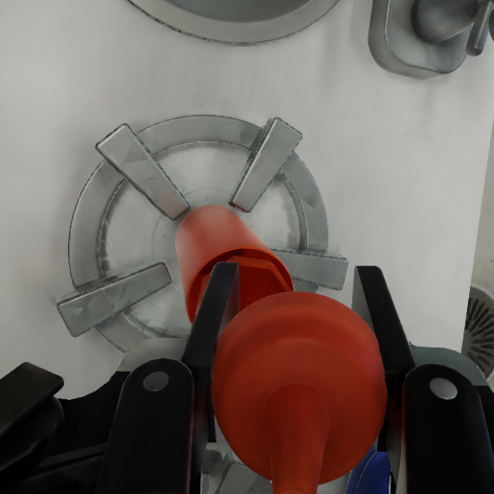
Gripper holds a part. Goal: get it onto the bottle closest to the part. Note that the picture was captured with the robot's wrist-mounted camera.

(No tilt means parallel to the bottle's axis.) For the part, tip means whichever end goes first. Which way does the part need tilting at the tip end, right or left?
Left

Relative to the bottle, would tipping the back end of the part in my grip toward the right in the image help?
Yes
